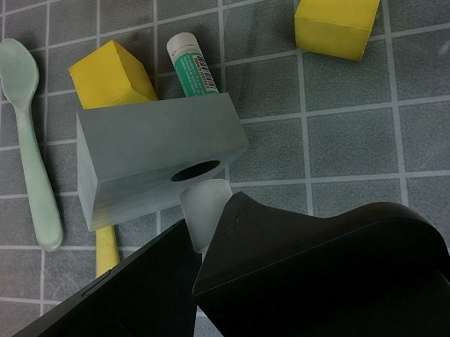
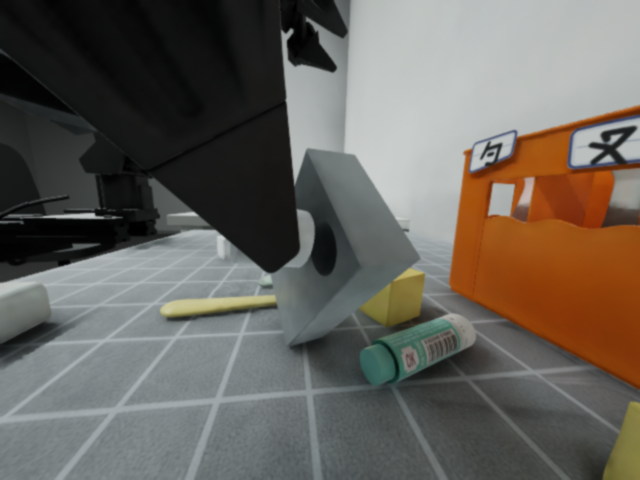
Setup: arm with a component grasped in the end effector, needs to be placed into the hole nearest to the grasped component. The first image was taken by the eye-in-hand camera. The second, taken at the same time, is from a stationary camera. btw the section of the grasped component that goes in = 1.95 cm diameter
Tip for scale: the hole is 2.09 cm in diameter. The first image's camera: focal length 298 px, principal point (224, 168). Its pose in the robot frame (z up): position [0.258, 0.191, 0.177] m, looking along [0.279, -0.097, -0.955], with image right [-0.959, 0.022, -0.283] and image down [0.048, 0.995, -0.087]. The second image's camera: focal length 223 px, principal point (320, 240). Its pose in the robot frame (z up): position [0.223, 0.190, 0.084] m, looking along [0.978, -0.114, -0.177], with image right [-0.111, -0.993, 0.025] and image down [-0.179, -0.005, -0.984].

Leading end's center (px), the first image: (203, 190)
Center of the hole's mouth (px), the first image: (195, 171)
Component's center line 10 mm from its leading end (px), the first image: (211, 215)
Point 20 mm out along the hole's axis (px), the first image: (213, 219)
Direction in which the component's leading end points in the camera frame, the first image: [-0.31, -0.88, 0.37]
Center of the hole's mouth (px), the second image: (321, 248)
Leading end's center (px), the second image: (301, 239)
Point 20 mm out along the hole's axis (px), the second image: (267, 252)
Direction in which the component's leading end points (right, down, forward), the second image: [0.87, 0.13, 0.48]
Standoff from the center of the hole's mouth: 9.0 mm
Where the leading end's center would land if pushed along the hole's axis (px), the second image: (324, 237)
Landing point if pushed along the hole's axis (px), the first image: (195, 168)
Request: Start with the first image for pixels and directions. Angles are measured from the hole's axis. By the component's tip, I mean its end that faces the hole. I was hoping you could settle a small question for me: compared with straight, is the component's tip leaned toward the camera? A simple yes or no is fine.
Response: No
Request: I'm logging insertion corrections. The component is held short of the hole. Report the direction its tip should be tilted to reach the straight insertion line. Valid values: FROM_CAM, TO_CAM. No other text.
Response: TO_CAM
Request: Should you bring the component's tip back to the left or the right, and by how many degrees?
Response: The left, 3.0°
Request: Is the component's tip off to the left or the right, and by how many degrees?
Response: The right, 3.0°
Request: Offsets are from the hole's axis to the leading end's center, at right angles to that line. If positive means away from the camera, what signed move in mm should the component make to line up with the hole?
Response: +4.5 mm
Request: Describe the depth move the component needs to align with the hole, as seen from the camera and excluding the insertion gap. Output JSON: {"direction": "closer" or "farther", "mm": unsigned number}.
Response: {"direction": "farther", "mm": 4.5}
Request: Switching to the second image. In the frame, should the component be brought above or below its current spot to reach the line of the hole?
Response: Below
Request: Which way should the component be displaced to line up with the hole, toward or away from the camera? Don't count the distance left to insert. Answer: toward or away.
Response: away
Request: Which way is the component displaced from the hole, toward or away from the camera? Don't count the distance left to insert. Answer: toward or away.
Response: toward
